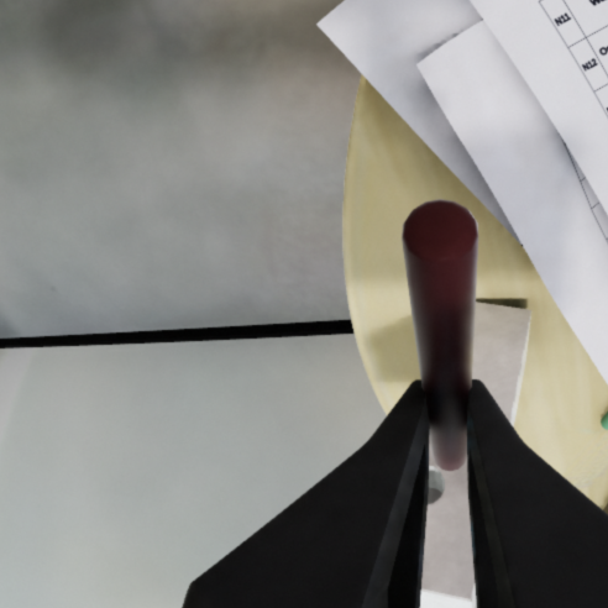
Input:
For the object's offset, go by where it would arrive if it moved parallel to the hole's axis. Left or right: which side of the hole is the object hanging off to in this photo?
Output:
right
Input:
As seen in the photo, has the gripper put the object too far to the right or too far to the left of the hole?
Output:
It has put it too far to the right.
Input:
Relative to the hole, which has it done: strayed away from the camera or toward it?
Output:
away
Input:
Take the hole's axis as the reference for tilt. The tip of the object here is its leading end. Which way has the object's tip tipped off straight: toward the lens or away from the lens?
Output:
Away from the lens, by 9°.
